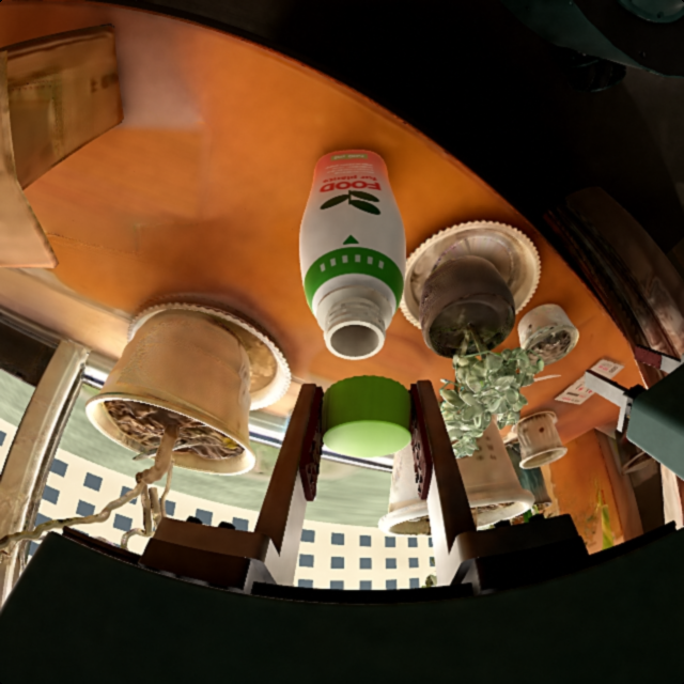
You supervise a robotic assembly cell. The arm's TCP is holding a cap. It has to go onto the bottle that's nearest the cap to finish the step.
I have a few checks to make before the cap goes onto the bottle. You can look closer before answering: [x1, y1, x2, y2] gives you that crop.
[260, 280, 470, 490]
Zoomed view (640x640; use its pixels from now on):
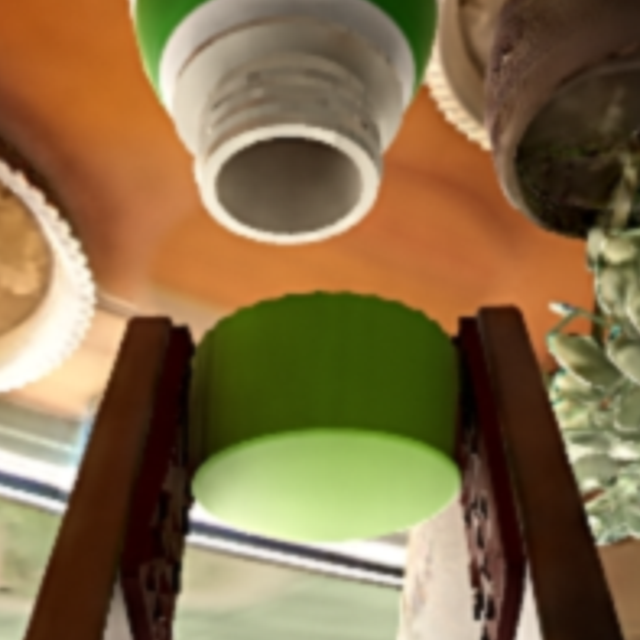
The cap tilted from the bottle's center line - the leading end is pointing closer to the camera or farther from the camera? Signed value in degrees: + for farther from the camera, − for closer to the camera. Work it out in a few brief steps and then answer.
If it were straight, the cap would be seen about 59° from end-on
It's seen about 58° from end-on
Its back end leans 59 - 58 = 1° closer to the camera, so its leading end points farther from the camera
So: 1
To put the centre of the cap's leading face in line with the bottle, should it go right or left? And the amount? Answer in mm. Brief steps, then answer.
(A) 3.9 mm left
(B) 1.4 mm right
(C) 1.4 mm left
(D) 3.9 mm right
Leading end at (324, 369), bottle at (289, 188)
Gap along the axis ≈ 29.9 mm
Pushed straight on, it lands at (317, 179)
Its miss has a component of 28.5 px right
Scale that way ≈ 7.28 px/mm
Offset = 28.5 / 7.28 = 3.9 mm
So: A
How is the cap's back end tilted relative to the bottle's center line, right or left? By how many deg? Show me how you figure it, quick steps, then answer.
Leading end at (324, 369)
10 mm back along its center line: (325, 444)
If it were straight, that would be at (326, 444)
The difference has a component of 0.7 px left
At about 8.84 px/mm, that's 0.7 / 8.84 = 0.1 mm
Its back end leans asin(0.1 / 10) = 1° that way, so its leading end points right
So: left, 1°
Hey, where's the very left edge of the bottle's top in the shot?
(199, 190)
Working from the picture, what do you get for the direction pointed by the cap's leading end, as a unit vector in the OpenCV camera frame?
[0.02, -0.74, 0.67]
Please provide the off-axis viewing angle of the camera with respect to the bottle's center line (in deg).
49°
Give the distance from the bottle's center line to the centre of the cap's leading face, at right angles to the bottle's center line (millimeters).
4.3 mm
